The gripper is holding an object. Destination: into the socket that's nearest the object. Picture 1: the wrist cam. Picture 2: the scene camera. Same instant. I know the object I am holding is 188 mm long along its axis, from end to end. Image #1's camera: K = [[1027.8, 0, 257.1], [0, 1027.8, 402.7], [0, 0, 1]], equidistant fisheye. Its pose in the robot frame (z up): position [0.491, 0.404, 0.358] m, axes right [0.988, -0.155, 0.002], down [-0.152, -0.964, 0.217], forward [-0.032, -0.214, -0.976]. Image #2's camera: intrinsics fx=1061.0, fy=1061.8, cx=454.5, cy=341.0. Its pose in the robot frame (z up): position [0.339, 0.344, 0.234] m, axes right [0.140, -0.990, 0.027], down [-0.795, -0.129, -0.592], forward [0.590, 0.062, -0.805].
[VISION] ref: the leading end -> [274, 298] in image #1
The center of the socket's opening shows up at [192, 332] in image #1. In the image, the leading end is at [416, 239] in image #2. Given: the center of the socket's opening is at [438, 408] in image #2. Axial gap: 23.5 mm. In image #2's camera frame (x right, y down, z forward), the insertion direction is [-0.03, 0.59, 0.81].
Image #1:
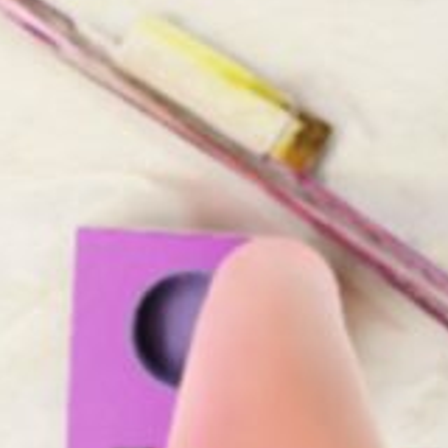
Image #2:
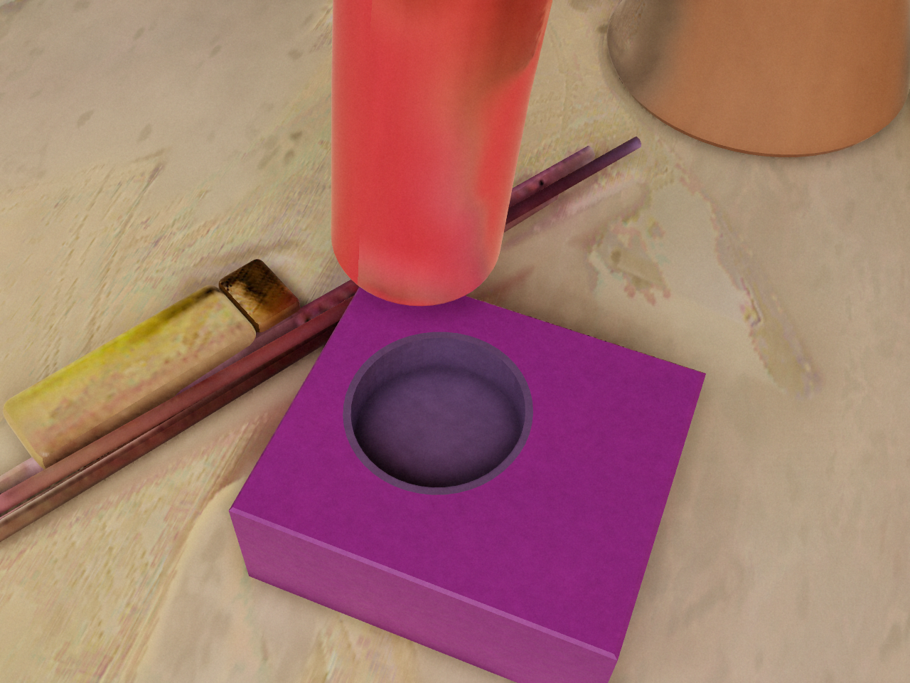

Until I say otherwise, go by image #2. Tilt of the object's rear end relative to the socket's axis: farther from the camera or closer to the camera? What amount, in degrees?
2° closer

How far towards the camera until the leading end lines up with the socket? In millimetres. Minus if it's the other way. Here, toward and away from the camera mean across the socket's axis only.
28

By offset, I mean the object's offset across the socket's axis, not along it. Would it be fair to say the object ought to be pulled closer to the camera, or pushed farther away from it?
pulled

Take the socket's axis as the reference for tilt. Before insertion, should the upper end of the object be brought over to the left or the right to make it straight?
left

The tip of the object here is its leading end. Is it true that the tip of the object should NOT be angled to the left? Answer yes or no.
yes
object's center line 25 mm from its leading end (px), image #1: [275, 317]
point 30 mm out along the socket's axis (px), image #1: [186, 348]
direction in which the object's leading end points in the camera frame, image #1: [0.00, -0.30, 0.95]
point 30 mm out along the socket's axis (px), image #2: [441, 326]
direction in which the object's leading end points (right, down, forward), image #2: [-0.11, 0.56, 0.82]
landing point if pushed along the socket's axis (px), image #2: [416, 307]
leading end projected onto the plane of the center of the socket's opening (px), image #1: [273, 289]

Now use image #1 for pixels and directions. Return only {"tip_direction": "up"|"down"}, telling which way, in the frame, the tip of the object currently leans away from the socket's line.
{"tip_direction": "up"}

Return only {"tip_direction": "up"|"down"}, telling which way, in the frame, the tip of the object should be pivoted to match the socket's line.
{"tip_direction": "down"}
